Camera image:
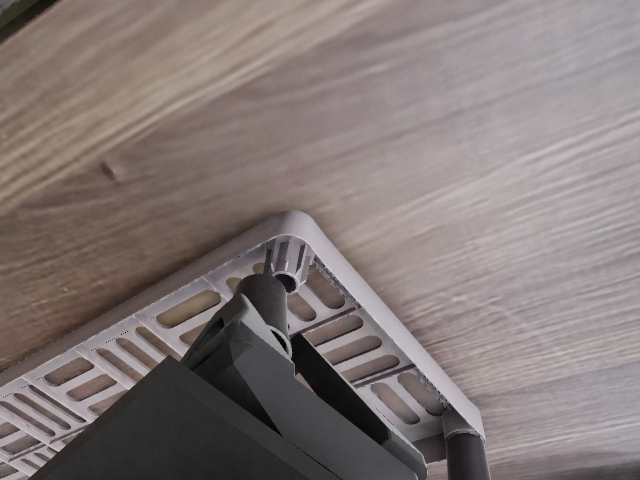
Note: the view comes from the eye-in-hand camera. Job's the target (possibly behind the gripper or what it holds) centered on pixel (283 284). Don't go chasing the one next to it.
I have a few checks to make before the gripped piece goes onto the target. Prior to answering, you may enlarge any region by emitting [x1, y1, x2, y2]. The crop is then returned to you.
[200, 240, 330, 370]
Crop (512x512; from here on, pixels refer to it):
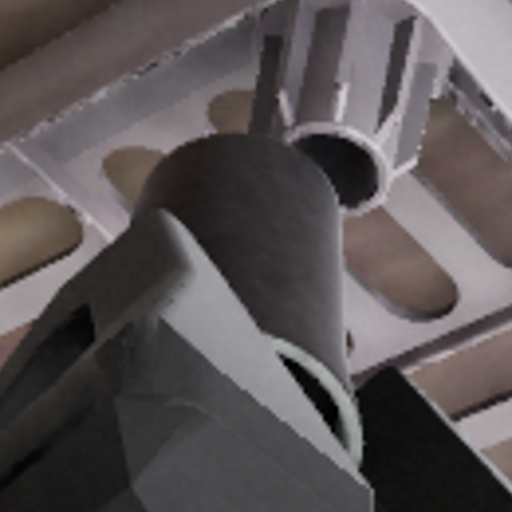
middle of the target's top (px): [327, 174]
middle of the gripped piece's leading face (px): [238, 213]
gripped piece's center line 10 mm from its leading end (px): [233, 265]
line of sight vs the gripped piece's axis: 33 degrees
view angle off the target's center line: 44 degrees
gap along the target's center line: 4.9 mm
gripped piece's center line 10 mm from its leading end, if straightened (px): [221, 278]
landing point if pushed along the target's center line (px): [246, 183]
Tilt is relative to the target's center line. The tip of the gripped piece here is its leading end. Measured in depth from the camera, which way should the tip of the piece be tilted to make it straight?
Toward the camera
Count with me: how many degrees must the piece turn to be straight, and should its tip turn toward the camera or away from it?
12 degrees, toward the camera.
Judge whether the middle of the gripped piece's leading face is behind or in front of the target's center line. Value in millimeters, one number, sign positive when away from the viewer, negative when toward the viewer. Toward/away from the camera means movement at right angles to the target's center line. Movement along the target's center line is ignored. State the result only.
4.2
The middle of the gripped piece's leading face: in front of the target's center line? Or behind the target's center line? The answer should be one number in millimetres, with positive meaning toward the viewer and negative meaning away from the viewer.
-4.2
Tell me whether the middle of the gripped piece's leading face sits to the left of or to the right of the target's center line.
left
